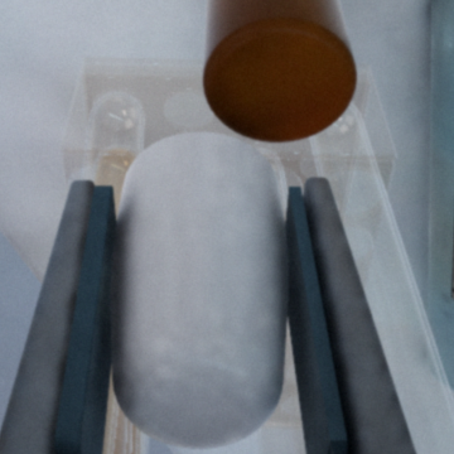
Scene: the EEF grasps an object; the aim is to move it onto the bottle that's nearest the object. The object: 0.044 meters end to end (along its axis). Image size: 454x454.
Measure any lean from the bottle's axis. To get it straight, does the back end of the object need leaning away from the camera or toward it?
Away from the camera
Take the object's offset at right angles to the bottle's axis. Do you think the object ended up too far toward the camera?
No
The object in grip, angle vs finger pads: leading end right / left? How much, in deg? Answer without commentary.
right, 2 degrees
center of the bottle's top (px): (281, 91)
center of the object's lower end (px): (201, 192)
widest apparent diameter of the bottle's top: 147 px
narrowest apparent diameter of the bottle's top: 115 px
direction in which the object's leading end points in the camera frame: [0.02, -0.53, 0.85]
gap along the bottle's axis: 0.0199 m
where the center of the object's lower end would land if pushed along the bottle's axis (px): (202, 124)
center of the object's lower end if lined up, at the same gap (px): (289, 158)
